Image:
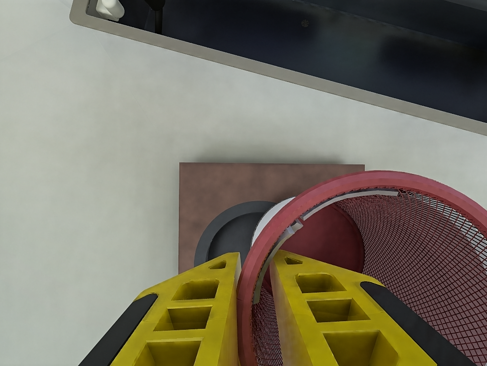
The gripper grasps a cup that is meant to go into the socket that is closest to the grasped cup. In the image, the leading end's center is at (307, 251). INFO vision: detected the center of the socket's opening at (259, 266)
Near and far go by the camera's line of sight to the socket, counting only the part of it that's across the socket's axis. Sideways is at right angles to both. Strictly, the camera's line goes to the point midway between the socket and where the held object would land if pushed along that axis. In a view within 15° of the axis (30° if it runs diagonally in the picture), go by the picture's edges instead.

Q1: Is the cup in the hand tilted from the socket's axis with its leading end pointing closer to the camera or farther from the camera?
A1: farther
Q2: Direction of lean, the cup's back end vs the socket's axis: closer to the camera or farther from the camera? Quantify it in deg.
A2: closer, 3.9°
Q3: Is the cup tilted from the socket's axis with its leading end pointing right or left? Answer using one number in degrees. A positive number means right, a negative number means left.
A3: -1.8
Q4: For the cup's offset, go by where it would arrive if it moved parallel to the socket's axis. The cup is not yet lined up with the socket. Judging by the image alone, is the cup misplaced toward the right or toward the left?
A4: Toward the right
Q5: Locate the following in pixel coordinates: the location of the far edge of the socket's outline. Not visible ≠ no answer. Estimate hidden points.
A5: (281, 316)
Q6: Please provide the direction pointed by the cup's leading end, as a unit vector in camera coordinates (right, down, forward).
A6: [0.02, 0.06, 1.00]
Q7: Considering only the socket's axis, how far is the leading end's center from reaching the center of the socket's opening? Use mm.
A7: 8.4 mm
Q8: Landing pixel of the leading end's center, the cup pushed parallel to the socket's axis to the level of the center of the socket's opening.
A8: (304, 248)
